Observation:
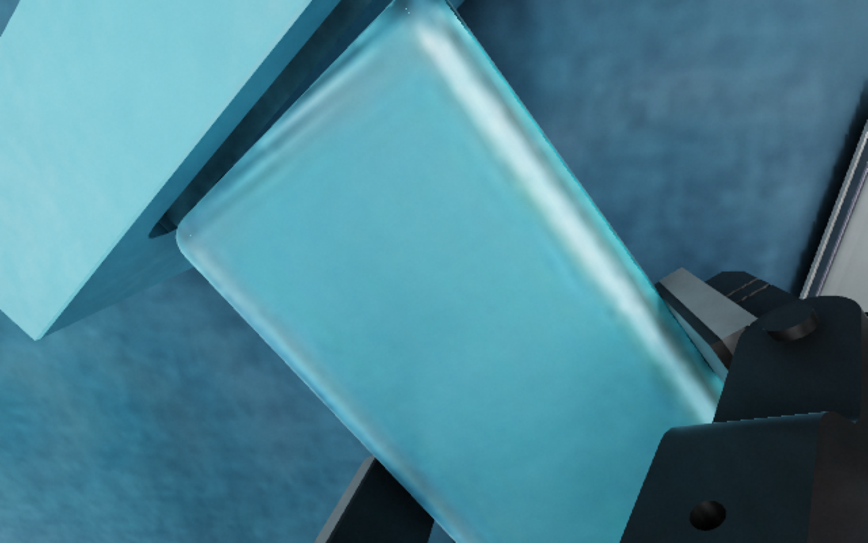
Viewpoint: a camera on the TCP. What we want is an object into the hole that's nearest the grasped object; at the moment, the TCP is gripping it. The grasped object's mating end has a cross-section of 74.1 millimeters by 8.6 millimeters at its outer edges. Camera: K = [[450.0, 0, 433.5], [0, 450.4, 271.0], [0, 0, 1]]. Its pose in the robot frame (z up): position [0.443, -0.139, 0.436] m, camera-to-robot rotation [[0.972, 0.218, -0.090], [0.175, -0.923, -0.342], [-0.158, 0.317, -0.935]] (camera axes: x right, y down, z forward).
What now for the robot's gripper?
Swing the object's tail end 2.3° nearer to the camera, pivoting on its leading end. Shift the object 3 mm nearer to the camera. Then push it straight in.

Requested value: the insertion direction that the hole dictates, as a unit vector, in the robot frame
[-0.80, 0.61, 0.00]

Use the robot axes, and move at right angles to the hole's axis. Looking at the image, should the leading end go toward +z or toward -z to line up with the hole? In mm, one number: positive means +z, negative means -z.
3

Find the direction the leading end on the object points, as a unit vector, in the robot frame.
[-0.78, 0.63, 0.03]

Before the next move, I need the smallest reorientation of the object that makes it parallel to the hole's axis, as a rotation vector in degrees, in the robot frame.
[-1, -2, 2]

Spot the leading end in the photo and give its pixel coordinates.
(278, 119)

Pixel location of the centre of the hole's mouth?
(265, 109)

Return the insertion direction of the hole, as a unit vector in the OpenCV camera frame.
[-0.67, -0.73, -0.14]

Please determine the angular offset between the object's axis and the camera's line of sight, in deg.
74.4°

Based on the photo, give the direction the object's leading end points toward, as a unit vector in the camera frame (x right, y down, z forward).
[-0.65, -0.74, -0.18]

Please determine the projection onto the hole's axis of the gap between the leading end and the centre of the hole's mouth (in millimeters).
2 mm

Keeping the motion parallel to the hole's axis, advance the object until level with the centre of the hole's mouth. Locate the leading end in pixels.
(270, 111)

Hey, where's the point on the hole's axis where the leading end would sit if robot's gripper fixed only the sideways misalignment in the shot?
(273, 117)

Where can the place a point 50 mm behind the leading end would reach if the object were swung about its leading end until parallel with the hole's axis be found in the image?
(449, 307)
